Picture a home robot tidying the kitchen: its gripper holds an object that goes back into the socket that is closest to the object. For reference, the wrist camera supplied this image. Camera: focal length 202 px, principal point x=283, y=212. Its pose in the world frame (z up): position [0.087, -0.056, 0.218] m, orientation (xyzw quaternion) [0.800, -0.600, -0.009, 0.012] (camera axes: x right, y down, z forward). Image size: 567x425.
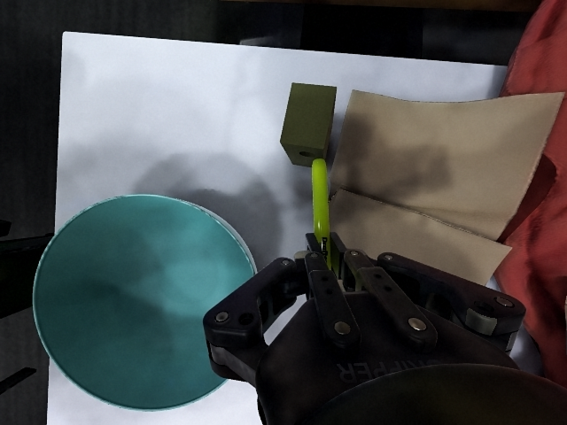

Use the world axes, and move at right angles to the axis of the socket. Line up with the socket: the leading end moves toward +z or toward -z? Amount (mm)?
Can't tell exactly from this view: probably between 15.0 mm -z and 3.0 mm -z. I'd look again from closer, or from another side.

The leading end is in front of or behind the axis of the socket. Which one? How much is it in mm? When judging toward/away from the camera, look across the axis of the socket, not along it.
Can't tell exactly from this view: somewhere between 13.0 mm in front and 0.0 mm. I'd look again from closer, or from another side.

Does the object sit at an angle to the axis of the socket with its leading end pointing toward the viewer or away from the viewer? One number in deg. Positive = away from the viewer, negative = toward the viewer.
+0.4

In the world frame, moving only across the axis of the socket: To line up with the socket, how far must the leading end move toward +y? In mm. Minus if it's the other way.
+9.4

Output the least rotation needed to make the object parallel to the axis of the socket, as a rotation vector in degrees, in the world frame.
[0, -2, -15]

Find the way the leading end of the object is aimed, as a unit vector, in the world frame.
[0.95, 0.32, -0.03]

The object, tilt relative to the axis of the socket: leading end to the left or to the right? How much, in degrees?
Left, 14.7°

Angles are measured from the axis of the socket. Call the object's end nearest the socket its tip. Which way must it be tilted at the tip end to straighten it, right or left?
right

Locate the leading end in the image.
x=318, y=159

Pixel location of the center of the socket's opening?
x=307, y=154

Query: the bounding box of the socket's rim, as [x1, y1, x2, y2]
[299, 151, 315, 157]

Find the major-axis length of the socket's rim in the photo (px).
17 px

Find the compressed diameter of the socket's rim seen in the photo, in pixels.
5 px

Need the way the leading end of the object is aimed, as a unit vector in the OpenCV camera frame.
[-0.05, -1.00, 0.00]

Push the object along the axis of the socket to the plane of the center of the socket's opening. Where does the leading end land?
x=319, y=155
